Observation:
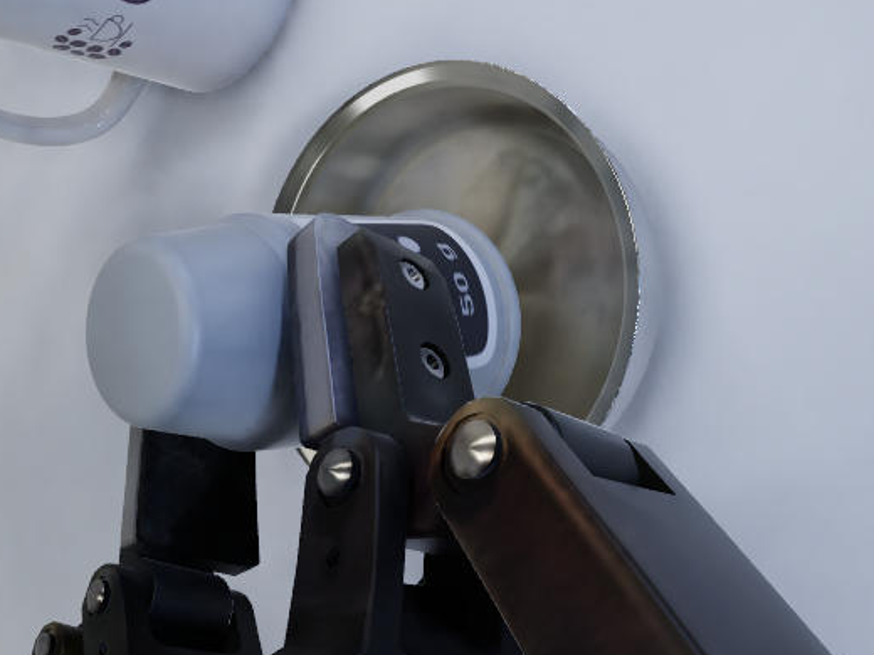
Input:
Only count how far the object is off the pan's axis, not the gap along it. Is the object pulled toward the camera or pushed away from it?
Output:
pulled

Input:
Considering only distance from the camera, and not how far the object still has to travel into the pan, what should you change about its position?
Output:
Move it farther from the camera

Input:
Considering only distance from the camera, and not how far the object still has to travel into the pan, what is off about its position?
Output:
It is too close to the camera

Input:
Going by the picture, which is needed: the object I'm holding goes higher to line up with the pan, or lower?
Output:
higher

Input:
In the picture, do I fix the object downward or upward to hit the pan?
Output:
Fix it upward in the picture.

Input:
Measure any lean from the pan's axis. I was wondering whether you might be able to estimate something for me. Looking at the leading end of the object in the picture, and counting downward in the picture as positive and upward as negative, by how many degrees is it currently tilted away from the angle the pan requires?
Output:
-2°

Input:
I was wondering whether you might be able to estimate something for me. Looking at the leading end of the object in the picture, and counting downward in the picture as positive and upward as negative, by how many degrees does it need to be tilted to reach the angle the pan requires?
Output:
+2°

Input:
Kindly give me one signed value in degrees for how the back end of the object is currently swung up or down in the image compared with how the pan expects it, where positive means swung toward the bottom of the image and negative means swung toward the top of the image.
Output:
+2°
